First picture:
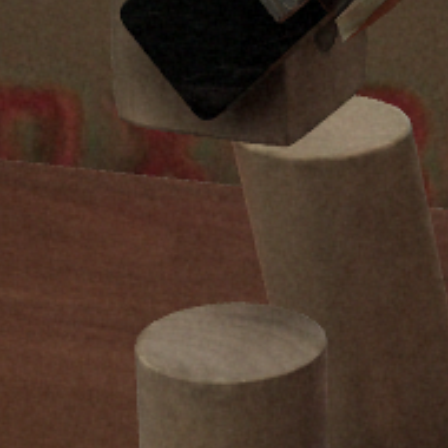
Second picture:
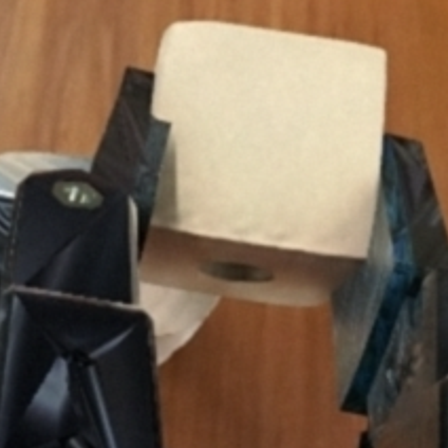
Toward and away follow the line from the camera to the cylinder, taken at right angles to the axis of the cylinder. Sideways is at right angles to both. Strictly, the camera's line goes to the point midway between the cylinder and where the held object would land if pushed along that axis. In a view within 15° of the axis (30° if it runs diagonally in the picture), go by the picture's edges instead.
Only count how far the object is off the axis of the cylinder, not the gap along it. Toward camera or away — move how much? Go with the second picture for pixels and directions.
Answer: 4 mm toward the camera.

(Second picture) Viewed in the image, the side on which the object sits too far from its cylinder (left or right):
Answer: Right
